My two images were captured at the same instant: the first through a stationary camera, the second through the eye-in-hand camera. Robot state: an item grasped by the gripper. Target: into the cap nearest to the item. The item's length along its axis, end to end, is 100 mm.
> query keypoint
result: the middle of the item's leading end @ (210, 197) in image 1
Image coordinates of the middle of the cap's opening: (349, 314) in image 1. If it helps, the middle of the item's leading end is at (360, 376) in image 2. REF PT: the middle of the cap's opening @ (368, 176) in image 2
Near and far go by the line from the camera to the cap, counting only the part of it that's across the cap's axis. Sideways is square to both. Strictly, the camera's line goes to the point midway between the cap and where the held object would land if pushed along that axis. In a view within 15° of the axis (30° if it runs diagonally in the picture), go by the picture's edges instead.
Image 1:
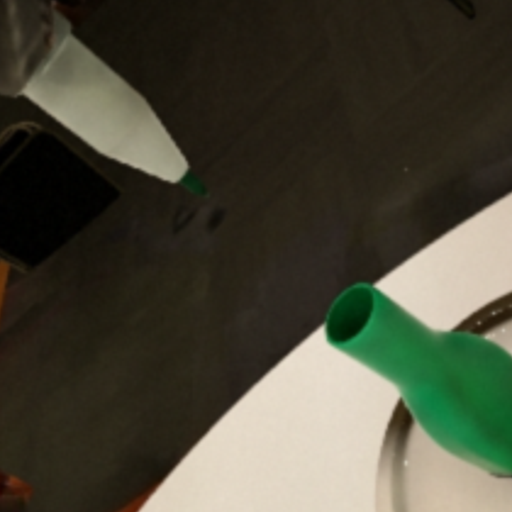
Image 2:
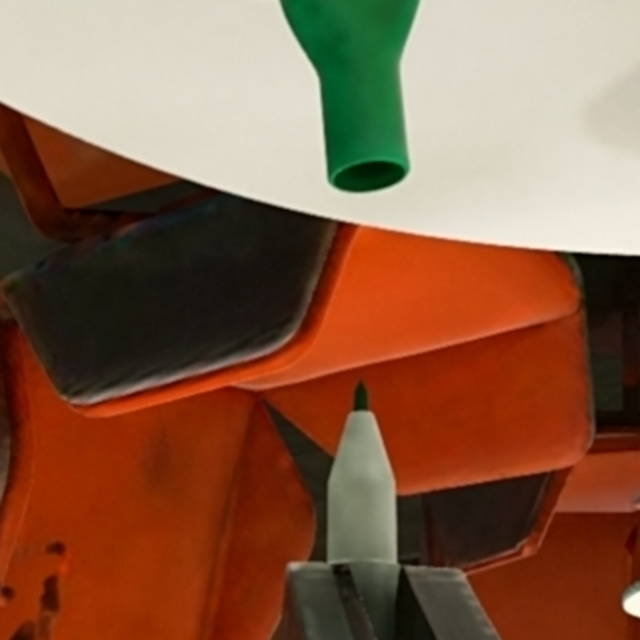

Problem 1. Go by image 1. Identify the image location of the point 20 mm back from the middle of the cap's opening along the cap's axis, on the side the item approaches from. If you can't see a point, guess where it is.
(248, 245)
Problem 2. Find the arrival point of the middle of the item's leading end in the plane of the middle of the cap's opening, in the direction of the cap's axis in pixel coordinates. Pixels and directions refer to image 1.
(350, 296)
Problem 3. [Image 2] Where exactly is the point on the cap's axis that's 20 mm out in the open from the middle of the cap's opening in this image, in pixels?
(382, 321)
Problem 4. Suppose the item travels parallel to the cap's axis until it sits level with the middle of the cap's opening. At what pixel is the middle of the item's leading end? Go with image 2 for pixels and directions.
(343, 180)
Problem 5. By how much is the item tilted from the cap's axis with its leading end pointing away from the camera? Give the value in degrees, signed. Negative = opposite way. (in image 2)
+1
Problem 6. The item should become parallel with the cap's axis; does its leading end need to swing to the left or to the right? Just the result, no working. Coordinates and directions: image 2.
Left
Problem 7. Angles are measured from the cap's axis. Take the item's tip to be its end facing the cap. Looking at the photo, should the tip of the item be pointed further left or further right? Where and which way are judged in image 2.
It should be pointed further left.
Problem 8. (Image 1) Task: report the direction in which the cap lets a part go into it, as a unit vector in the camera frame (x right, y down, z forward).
[0.67, 0.43, 0.61]
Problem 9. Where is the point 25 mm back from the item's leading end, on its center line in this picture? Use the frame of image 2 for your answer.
(361, 568)
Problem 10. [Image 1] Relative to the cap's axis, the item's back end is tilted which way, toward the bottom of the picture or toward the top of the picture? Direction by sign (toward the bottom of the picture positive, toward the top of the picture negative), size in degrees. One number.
-4
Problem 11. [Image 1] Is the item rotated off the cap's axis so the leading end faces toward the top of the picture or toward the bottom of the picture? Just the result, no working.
Down
